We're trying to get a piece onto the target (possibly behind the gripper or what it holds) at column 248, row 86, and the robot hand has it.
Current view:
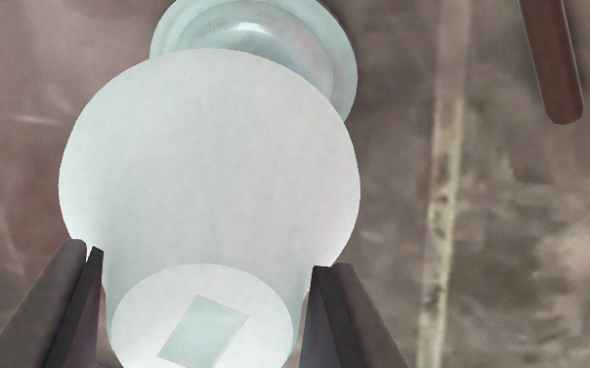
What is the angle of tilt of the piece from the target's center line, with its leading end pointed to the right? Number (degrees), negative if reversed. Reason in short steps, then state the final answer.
Leading end at [212, 177]
30 mm back along its center line: [206, 268]
If it were straight, that would be at [176, 277]
The difference has a component of 25.6 px to the right
At about 5.81 px/mm, that's 25.6 / 5.81 = 4.4 mm
Its tail end leans asin(4.4 / 30) = 8° that way, so its leading end points to the left
Answer: -8
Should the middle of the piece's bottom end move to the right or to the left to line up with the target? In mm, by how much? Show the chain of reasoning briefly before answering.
Leading end at [212, 177], target at [248, 86]
Gap along the axis ≈ 36.6 mm
Pushed straight on, it lands at [244, 88]
Its miss has a component of 2.6 px to the left
Scale that way ≈ 4.25 px/mm
Offset = 2.6 / 4.25 = 0.6 mm
Answer: Right, 0.6 mm
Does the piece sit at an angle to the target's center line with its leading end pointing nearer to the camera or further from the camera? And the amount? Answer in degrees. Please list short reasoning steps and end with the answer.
Leading end at [212, 177]
30 mm back along its center line: [206, 268]
If it were straight, that would be at [176, 277]
The difference has a component of 16.0 px nearer to the camera
At about 4.23 px/mm, that's 16.0 / 4.23 = 3.8 mm
Its tail end leans asin(3.8 / 30) = 7° that way, so its leading end points further from the camera
Answer: Further, 7°
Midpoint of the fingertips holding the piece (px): [204, 315]
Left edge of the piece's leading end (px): [70, 139]
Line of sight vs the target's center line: 31°
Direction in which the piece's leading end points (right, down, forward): [-0.05, -0.50, 0.87]
